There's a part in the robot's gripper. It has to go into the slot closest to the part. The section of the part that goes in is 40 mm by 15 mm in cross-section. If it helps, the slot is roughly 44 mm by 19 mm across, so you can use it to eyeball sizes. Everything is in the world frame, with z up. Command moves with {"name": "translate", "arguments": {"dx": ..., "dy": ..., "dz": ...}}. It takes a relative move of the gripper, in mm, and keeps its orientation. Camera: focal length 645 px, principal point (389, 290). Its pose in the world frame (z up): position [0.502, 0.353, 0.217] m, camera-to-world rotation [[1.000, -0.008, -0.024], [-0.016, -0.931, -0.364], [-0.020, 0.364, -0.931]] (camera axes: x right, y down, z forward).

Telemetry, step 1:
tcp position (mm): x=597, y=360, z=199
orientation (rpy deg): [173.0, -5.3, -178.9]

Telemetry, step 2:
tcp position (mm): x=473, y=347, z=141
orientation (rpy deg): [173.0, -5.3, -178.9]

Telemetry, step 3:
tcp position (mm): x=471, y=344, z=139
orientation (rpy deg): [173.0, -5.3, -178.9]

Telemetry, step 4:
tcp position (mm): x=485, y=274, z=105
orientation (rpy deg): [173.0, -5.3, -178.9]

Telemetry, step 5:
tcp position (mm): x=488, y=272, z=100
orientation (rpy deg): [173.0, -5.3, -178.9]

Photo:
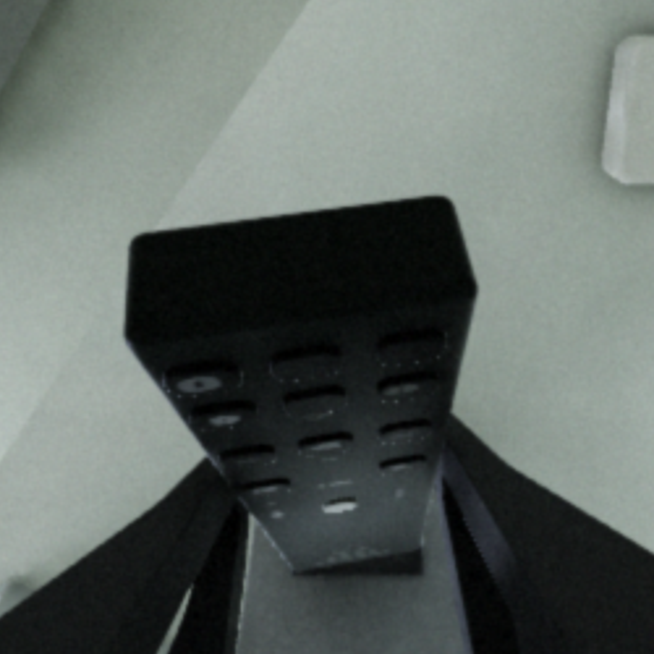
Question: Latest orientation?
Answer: [173.0, -5.3, -178.9]
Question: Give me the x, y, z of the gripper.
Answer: x=488, y=272, z=100
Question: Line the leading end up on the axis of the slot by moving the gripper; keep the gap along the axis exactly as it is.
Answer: {"name": "translate", "arguments": {"dx": 0, "dy": 0, "dz": 0}}
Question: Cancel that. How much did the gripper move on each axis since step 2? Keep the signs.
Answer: x=15, y=-75, z=-41
